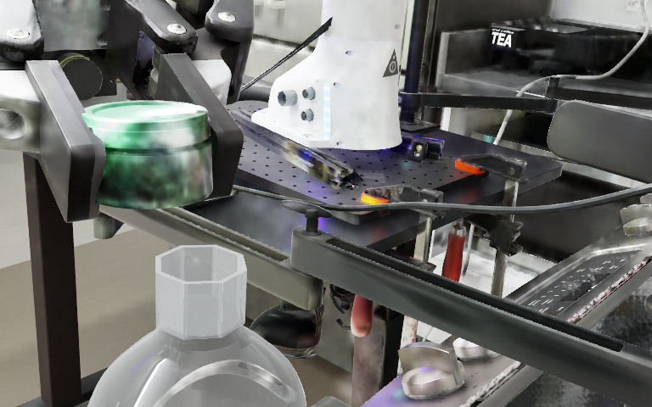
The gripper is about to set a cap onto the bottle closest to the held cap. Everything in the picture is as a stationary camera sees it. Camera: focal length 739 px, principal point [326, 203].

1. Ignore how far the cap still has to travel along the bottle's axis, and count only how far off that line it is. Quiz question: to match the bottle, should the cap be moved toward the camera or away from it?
Away from it
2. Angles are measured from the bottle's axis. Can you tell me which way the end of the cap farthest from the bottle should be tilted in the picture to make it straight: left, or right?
Right
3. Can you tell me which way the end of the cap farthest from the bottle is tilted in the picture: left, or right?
Left
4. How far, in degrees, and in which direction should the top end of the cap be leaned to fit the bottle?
2° to the right
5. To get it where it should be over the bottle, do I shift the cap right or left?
right
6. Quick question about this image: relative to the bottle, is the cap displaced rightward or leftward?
It's displaced leftward.
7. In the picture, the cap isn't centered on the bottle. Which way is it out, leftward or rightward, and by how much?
Leftward, 12.7 mm
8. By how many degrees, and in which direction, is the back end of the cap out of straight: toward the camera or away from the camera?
4°, away from the camera
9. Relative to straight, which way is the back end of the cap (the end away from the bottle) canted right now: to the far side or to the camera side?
Far side
